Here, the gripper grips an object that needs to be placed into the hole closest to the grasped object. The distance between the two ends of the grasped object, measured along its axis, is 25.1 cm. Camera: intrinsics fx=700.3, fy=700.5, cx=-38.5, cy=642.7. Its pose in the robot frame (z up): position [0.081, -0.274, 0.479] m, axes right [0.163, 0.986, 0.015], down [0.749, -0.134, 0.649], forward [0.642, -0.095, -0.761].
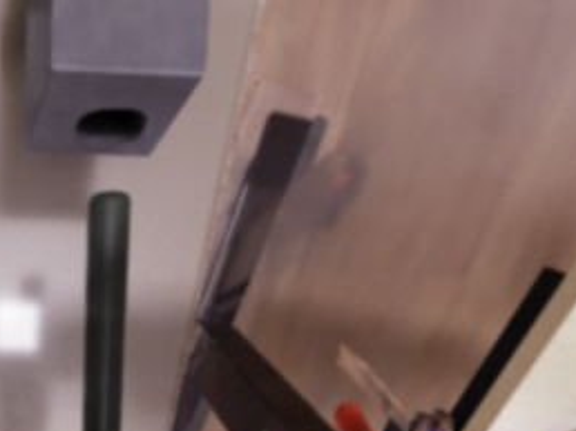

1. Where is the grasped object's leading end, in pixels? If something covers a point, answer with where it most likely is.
(108, 194)

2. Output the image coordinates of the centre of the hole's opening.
(110, 127)

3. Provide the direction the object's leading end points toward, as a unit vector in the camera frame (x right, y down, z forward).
[-0.03, -0.95, -0.31]

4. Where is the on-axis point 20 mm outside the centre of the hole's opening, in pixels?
(105, 243)

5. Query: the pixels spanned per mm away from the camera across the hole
2.7

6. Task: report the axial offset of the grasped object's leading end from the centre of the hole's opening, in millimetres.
14.6

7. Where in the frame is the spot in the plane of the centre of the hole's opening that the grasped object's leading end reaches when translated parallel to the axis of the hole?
(112, 103)

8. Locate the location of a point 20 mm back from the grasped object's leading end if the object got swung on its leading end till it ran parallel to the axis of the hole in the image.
(104, 313)

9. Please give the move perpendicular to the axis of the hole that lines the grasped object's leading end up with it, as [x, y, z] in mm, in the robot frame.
[4.2, 0.7, -7.2]

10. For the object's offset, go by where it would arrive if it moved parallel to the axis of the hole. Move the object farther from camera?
Yes

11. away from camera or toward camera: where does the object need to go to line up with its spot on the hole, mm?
away from camera, 8.3 mm

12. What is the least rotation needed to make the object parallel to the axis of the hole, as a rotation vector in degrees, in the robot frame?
[0, -6, -2]

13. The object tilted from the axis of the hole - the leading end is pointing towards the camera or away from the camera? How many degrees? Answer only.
7 degrees towards

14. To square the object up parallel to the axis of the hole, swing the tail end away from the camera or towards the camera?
towards

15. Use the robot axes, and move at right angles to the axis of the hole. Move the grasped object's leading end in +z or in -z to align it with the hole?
-z
